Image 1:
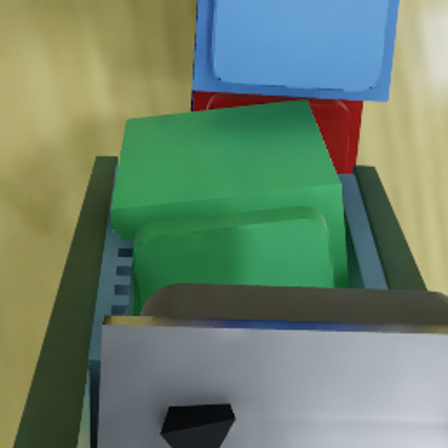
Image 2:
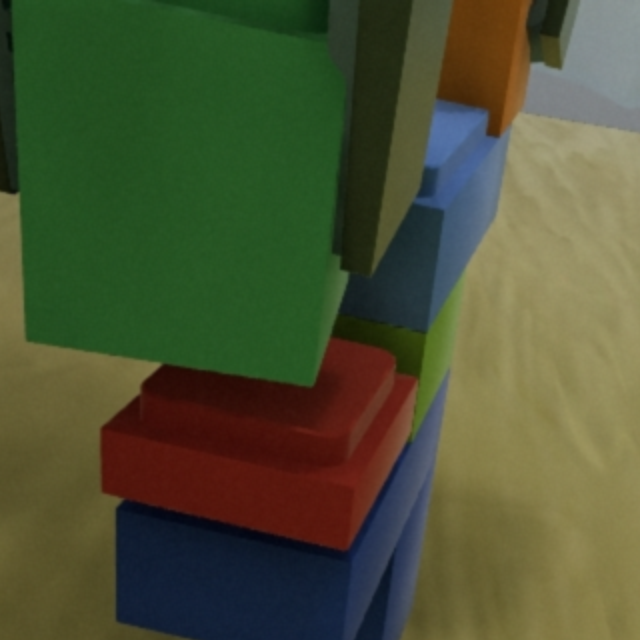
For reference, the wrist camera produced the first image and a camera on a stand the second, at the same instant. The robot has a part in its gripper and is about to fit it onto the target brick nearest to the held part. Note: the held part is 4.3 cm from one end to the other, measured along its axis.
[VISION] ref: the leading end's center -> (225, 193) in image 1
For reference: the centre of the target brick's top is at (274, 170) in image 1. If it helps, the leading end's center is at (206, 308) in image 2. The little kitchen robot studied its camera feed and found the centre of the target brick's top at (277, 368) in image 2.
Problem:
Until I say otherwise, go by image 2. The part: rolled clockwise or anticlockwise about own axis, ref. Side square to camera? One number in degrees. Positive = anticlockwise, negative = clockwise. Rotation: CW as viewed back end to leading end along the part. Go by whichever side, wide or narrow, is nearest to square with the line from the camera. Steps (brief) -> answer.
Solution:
Across its leading end, its midline runs from (75, 286) to (332, 329)
Square to the camera, that would run from (68, 297) to (333, 317)
So it's rolled about 12° clockwise
Answer: -12

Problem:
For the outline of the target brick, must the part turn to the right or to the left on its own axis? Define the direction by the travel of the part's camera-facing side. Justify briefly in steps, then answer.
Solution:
Across its leading end, its midline runs from (75, 286) to (332, 329)
Matched to the target brick, that would run from (85, 277) to (327, 338)
So it's rolled about 10° to the right
Answer: left

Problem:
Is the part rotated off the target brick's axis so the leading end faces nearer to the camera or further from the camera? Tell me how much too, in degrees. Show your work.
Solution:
Leading end at (206, 308)
30 mm back along its center line: (218, 69)
If it were straight, that would be at (215, 67)
The difference has a component of 1.7 px nearer to the camera
At about 1.87 px/mm, that's 1.7 / 1.87 = 0.9 mm
Its back end leans asin(0.9 / 30) = 2° that way, so its leading end points further from the camera
Answer: further, 2°

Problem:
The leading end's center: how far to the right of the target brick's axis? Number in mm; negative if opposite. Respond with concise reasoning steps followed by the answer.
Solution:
Leading end at (206, 308), target brick at (277, 368)
Gap along the axis ≈ 7.4 mm
Pushed straight on, it lands at (204, 359)
Its miss has a component of 73.8 px to the left
Scale that way ≈ 7.94 px/mm
Offset = 73.8 / 7.94 = 9.3 mm
Answer: -9.3

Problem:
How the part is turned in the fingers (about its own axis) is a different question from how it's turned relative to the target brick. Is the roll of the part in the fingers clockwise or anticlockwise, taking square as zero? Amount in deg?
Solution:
anticlockwise, 9°
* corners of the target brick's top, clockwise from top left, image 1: (207, 96), (354, 106), (339, 243), (197, 233)
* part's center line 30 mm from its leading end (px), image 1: (234, 271)
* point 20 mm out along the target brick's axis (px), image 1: (283, 212)
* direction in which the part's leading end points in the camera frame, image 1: [-0.03, -0.26, 0.97]
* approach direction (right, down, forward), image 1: [-0.01, -0.23, 0.97]
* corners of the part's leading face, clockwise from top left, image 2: (116, 241), (348, 281), (313, 388), (23, 342)
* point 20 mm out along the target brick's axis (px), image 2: (288, 224)
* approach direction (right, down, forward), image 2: [-0.18, 0.87, 0.45]
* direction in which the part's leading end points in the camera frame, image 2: [-0.20, 0.86, 0.47]
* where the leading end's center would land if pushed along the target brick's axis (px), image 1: (224, 178)

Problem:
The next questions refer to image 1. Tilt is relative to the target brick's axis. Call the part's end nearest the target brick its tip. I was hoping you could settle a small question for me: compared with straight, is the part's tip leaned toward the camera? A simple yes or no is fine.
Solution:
Yes

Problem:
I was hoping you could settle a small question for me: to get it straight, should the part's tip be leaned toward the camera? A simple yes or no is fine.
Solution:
No
